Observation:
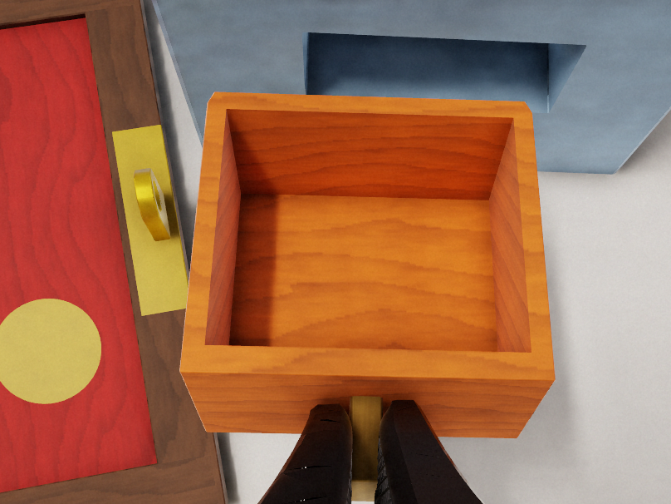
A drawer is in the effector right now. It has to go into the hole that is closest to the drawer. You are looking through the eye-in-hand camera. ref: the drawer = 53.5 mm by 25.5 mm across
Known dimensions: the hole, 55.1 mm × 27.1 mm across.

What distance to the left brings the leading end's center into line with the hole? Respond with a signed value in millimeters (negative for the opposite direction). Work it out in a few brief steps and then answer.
Leading end at [367, 143], hole at [436, 76]
Gap along the axis ≈ 24.6 mm
Pushed straight in, it lands at [370, 17]
Its miss has a component of 66.3 px to the left
Scale that way ≈ 5.09 px/mm
Offset = 66.3 / 5.09 = 13.0 mm
Answer: -13.0
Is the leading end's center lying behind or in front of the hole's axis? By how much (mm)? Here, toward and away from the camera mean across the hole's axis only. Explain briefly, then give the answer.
Leading end at [367, 143], hole at [436, 76]
Gap along the axis ≈ 24.6 mm
Pushed straight in, it lands at [370, 17]
Its miss has a component of 59.2 px toward the viewer
Scale that way ≈ 2.9 px/mm
Offset = 59.2 / 2.9 = 20.4 mm
Answer: in front, 20.4 mm
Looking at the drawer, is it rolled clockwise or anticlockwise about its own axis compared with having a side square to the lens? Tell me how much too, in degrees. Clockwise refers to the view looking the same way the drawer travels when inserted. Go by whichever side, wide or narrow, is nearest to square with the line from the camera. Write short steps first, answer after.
Across its leading end, its midline runs from [220, 139] to [513, 148]
Square to the camera, that would run from [221, 142] to [513, 144]
So it's rolled about 2° clockwise
Answer: clockwise, 2°
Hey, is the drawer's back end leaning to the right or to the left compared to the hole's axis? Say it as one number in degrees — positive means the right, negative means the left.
+1
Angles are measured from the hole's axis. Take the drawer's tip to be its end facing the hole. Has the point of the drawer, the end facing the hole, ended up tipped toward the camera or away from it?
Away from it
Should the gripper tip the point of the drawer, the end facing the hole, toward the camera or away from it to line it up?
Toward the camera
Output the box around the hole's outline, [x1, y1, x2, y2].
[302, 32, 587, 113]
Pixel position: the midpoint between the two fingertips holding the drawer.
[363, 454]
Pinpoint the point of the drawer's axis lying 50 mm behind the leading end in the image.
[365, 401]
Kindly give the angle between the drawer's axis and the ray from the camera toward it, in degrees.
50°
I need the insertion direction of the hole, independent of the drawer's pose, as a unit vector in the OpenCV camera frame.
[0.02, -0.99, 0.14]
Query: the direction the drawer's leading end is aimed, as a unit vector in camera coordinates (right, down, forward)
[0.01, -0.93, 0.37]
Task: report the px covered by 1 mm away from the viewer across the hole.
2.6
